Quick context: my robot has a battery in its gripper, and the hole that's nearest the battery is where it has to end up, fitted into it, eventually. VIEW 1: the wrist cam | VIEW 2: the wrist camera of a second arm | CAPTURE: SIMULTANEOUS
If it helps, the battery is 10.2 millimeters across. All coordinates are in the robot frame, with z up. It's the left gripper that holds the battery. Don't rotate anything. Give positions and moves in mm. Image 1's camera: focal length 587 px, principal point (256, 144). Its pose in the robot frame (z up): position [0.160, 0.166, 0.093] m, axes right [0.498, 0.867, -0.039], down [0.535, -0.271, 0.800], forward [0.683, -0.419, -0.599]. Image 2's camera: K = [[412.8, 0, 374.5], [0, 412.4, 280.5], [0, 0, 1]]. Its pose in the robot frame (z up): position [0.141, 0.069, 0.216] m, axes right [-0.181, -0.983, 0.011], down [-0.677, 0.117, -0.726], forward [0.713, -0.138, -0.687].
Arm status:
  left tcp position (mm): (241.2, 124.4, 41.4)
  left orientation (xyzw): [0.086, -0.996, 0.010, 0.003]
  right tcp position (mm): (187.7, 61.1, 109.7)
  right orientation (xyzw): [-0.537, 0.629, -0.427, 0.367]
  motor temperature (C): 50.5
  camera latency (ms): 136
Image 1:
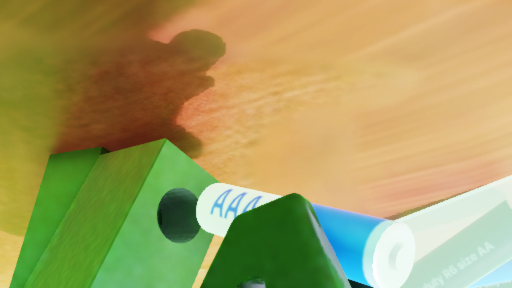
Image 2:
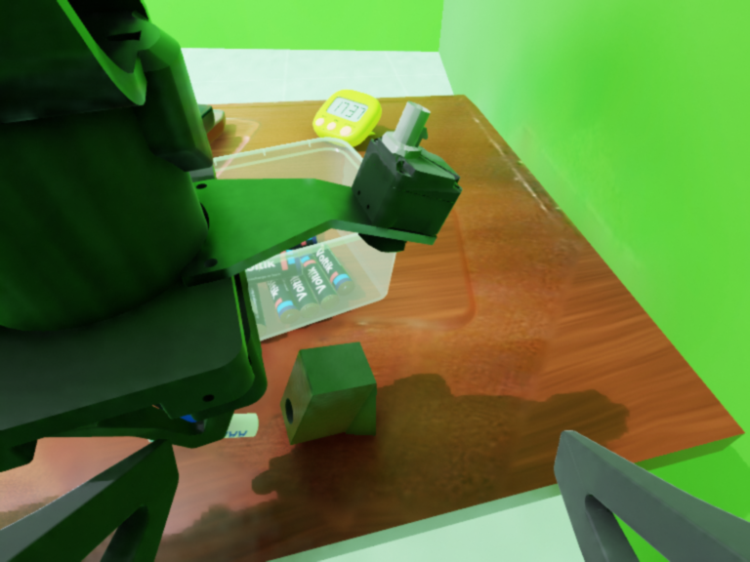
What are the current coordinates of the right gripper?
(187.7, 61.1, 109.7)
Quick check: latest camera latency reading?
136 ms
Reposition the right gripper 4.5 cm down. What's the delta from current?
(0.0, 0.0, -45.0)
